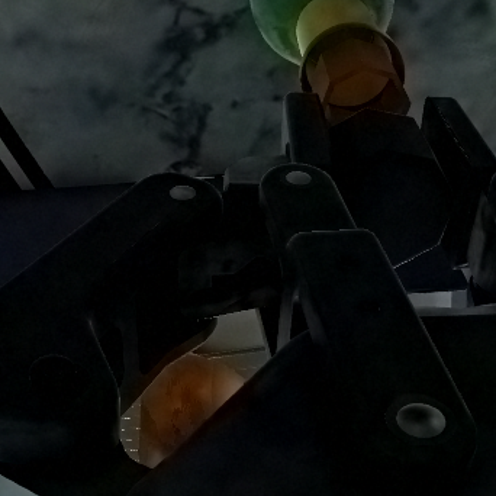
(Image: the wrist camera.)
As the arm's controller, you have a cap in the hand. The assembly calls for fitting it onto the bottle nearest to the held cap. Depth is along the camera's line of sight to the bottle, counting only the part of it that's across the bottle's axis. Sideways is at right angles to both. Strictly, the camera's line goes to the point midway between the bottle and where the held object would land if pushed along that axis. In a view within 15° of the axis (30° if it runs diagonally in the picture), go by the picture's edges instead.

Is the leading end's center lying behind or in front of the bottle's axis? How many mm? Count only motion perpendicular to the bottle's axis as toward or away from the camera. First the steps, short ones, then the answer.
Leading end at (370, 161), bottle at (365, 108)
Gap along the axis ≈ 19.2 mm
Pushed straight on, it lands at (357, 122)
Its miss has a component of 9.6 px away from the viewer
Scale that way ≈ 3.8 px/mm
Offset = 9.6 / 3.8 = 2.5 mm
So: behind, 2.5 mm
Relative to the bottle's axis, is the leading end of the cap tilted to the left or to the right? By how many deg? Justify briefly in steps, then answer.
Leading end at (370, 161)
20 mm back along its center line: (388, 211)
If it were straight, that would be at (387, 212)
The difference has a component of 0.5 px to the right
At about 5.27 px/mm, that's 0.5 / 5.27 = 0.1 mm
Its rear end leans asin(0.1 / 20) = 0° that way
So: 0°
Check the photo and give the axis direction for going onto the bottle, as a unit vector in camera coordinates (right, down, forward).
[-0.04, -0.35, 0.94]
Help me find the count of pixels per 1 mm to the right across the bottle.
4.3
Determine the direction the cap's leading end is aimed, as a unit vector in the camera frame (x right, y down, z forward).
[-0.04, -0.34, 0.94]
